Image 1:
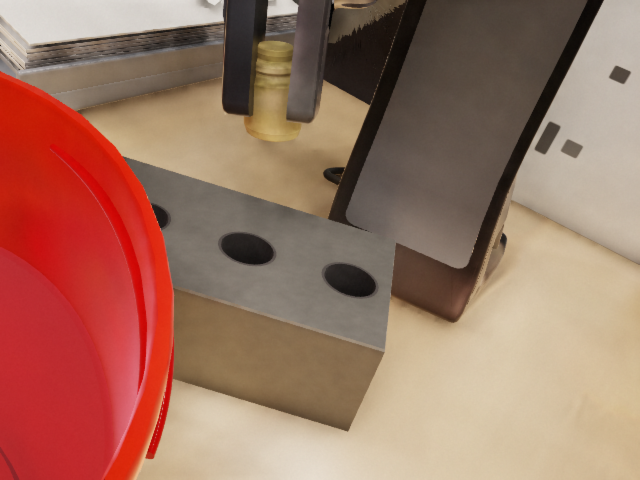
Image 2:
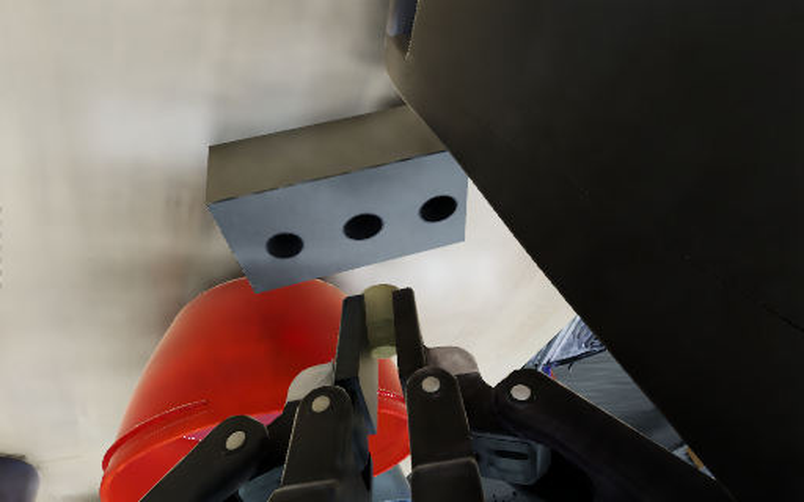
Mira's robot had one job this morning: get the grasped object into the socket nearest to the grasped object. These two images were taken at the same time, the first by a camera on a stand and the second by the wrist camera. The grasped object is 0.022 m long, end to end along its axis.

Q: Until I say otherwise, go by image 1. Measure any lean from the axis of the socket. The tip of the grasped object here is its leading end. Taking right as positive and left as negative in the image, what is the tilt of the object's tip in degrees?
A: 10°
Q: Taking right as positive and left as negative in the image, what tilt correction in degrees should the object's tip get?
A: -10°
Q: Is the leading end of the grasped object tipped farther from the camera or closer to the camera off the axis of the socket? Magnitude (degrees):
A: Closer, 3°
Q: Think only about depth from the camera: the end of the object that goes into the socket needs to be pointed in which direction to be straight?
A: Away from the camera
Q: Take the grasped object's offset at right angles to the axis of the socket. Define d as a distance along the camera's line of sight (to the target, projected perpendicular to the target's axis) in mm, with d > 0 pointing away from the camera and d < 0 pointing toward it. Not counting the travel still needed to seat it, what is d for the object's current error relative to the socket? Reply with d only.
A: 3.3
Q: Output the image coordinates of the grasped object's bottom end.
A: [272, 132]
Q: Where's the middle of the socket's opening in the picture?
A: [247, 248]
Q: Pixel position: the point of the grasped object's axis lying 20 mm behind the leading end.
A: [275, 53]
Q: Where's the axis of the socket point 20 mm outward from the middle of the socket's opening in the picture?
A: [260, 190]
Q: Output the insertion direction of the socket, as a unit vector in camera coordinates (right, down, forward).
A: [-0.25, 0.78, 0.58]
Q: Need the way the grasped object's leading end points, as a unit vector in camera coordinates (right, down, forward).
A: [-0.08, 0.83, 0.54]
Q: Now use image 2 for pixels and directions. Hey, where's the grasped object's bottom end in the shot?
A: [381, 294]
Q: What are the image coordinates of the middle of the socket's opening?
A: [363, 227]
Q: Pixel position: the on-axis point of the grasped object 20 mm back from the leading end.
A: [384, 347]
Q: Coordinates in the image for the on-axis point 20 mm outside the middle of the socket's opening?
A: [374, 264]
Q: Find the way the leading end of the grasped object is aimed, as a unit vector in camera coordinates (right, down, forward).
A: [-0.08, -0.72, 0.69]
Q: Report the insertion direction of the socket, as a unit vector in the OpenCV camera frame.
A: [-0.26, -0.71, 0.65]
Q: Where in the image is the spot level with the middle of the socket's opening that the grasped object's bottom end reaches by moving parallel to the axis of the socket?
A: [360, 221]
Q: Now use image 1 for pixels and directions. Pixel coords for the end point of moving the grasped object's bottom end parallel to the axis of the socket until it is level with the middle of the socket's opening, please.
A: [247, 241]
